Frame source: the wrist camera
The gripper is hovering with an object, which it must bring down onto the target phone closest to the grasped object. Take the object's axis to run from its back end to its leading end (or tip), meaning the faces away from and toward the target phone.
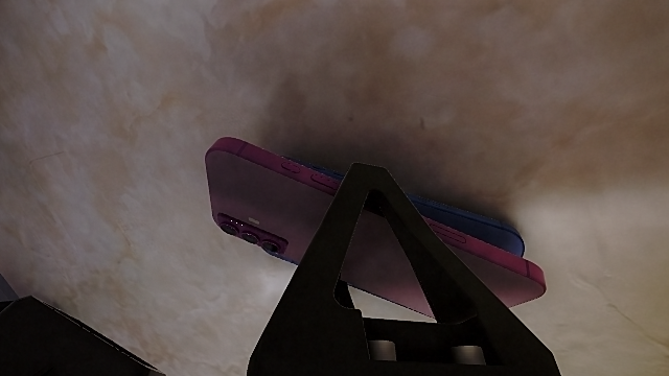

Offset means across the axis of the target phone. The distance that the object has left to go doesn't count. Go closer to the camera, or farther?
Farther.
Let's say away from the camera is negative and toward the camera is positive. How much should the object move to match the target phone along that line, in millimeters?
-18.2 mm
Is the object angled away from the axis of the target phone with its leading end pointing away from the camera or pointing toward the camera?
toward
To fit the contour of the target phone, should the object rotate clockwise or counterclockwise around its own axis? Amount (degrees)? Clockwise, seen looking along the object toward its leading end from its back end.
counterclockwise, 12.7 degrees
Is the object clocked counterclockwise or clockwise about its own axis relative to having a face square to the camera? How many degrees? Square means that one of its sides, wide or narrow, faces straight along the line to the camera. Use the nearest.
clockwise, 11.3 degrees
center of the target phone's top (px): [369, 244]
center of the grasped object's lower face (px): [359, 239]
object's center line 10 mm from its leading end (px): [354, 257]
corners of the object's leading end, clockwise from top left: [212, 125], [559, 271], [454, 313], [220, 216]
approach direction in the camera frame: [0.32, -0.37, 0.87]
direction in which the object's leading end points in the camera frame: [0.29, -0.73, 0.62]
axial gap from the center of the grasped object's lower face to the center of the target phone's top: 24.7 mm
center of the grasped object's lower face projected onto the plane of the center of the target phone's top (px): [370, 215]
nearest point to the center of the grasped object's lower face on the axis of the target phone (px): [358, 271]
